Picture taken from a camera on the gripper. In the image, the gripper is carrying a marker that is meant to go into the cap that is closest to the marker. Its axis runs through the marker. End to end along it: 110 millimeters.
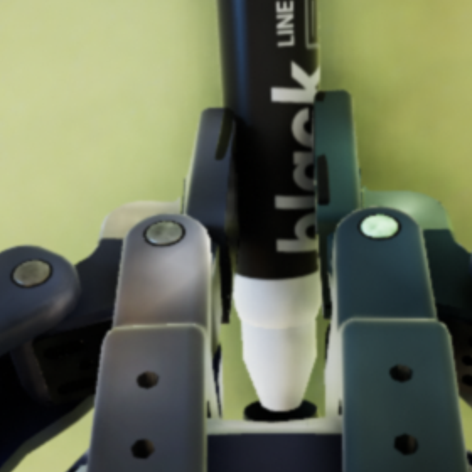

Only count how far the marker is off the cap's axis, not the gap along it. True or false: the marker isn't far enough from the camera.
False
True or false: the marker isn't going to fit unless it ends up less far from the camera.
True
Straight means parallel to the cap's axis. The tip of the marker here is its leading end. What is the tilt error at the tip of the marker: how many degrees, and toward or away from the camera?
5° away from the camera
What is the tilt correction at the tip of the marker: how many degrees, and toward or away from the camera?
5° toward the camera
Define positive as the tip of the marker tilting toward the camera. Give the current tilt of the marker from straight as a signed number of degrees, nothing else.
-5
